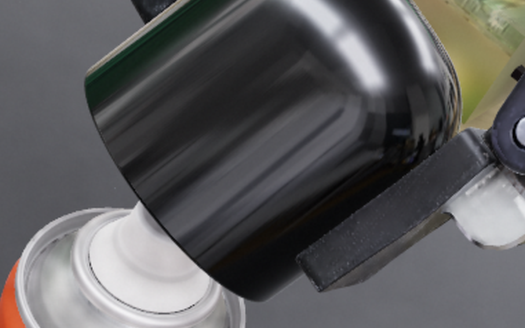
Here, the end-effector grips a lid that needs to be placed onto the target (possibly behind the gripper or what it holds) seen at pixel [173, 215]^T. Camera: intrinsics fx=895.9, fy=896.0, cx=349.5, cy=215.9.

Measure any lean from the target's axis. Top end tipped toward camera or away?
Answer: away

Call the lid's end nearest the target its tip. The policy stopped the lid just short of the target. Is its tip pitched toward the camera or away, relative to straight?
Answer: Its tip is pitched toward the camera.

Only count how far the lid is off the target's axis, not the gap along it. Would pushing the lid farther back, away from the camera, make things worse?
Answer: No

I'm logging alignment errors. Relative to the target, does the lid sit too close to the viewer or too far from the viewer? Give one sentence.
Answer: It sits too close to the viewer.

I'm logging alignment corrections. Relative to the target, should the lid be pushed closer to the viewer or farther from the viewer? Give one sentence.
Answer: It should be pushed farther from the viewer.

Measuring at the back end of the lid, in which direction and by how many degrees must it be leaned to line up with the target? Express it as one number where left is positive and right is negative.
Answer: +26.8°
